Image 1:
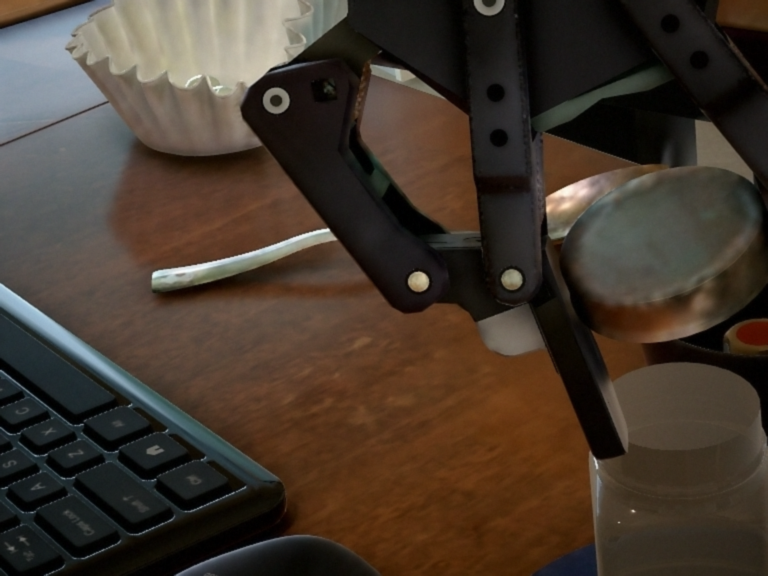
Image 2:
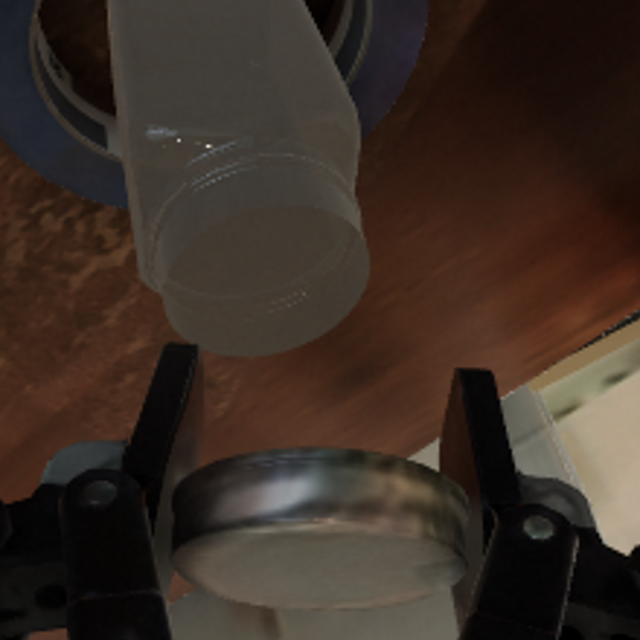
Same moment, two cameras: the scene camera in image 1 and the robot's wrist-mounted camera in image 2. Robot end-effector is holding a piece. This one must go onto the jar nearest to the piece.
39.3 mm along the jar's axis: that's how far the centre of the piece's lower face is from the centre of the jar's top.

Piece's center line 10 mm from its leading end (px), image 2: (318, 570)
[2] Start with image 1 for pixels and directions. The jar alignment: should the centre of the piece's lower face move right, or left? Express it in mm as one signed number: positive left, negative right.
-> 0.8
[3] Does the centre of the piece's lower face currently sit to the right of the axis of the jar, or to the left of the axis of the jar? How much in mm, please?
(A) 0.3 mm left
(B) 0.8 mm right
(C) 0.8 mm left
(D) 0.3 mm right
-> B
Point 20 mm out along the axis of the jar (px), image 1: (673, 327)
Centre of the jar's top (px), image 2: (268, 287)
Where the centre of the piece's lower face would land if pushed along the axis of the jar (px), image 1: (682, 425)
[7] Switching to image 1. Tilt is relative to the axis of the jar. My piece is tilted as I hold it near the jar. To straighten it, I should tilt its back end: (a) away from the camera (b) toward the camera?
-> a
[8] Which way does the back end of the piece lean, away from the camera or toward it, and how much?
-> Toward the camera, 10.0 degrees.
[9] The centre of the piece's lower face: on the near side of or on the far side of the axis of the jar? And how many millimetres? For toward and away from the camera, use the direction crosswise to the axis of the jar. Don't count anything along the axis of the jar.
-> 8.7 mm to the near side
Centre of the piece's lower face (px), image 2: (320, 508)
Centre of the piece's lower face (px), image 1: (674, 269)
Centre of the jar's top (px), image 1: (677, 403)
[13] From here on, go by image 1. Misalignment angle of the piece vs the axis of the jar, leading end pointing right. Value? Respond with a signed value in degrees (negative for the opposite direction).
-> 13.9
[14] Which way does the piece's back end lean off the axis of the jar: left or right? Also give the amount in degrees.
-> 13.9 degrees left
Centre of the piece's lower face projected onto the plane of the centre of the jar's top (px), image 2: (268, 321)
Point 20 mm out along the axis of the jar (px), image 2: (293, 376)
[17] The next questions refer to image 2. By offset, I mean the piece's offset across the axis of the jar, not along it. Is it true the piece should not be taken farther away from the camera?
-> Yes
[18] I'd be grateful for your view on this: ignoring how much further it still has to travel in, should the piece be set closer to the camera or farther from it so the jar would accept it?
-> closer
